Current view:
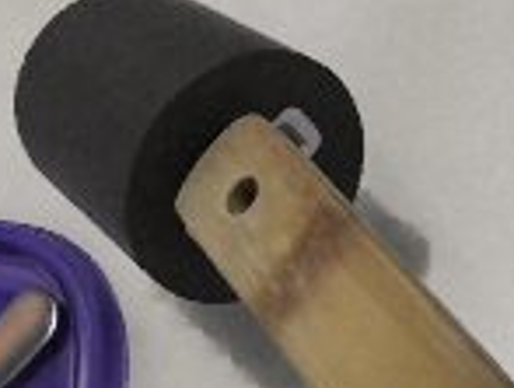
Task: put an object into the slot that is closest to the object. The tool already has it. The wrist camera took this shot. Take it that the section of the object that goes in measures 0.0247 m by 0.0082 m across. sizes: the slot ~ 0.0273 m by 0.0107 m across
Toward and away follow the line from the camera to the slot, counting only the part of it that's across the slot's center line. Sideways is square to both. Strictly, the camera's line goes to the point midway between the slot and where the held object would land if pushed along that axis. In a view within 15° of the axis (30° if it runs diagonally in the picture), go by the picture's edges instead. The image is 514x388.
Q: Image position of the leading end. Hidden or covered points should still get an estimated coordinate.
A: [217, 158]
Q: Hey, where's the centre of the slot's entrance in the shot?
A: [255, 181]
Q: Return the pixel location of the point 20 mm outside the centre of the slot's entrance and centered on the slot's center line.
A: [307, 217]
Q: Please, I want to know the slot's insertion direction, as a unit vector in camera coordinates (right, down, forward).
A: [-0.65, -0.34, 0.68]
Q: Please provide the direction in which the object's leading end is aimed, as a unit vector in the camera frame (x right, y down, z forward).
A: [-0.55, -0.45, 0.71]
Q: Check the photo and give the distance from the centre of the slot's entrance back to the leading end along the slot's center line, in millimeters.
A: 3.3 mm
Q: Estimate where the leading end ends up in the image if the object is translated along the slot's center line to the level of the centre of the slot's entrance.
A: [209, 152]
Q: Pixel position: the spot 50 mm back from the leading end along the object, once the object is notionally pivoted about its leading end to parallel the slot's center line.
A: [367, 262]
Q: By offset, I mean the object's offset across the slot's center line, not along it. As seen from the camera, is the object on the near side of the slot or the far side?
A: near
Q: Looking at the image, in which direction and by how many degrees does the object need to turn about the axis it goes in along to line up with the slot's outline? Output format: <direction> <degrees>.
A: clockwise 10
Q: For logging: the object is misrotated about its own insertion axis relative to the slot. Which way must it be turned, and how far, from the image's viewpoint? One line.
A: clockwise 10 degrees
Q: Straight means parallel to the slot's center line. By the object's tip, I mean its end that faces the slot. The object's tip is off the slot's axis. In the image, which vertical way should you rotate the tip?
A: Down
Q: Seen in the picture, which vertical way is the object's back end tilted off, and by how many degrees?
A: Down, 9°
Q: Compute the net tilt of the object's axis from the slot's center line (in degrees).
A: 9°
